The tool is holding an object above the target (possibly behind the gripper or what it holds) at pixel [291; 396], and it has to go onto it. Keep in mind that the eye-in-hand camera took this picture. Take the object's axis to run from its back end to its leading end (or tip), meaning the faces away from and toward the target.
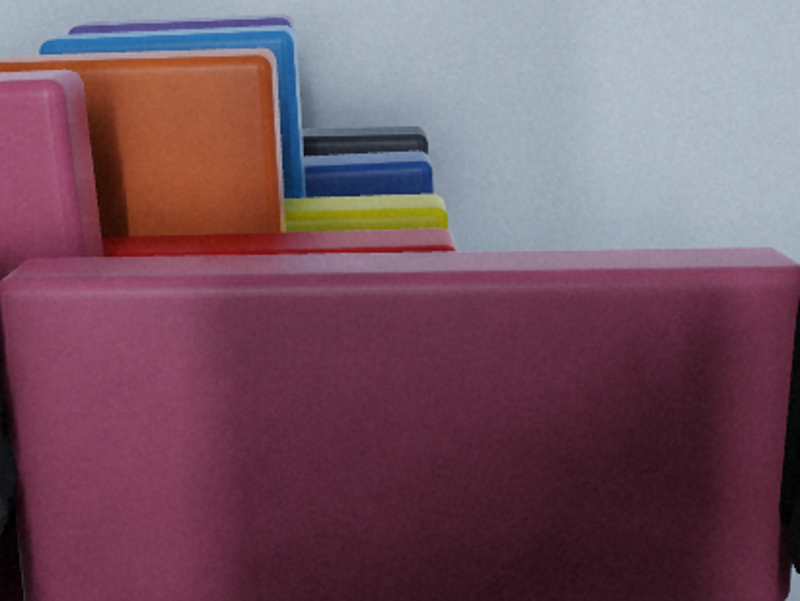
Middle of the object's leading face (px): [404, 413]
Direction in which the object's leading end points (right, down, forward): [-0.02, -0.28, 0.96]
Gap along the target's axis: 10.2 mm
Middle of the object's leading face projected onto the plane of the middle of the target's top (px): [399, 358]
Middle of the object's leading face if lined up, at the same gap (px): [283, 455]
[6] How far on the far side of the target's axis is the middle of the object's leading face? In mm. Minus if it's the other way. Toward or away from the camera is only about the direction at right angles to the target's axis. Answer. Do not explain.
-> -2.9
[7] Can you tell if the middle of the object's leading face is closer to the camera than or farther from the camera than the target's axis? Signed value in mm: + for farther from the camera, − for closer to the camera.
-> -2.9
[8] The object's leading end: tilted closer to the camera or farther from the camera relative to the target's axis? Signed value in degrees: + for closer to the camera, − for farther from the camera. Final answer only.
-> -2
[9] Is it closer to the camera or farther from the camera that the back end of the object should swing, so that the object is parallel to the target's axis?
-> Farther
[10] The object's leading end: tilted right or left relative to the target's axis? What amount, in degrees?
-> 0°
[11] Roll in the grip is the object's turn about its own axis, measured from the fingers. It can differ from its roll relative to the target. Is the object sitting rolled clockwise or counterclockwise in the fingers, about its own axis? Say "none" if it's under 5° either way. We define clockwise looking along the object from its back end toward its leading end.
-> none
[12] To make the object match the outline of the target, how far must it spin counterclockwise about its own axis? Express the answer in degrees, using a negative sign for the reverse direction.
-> 0
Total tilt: 2°
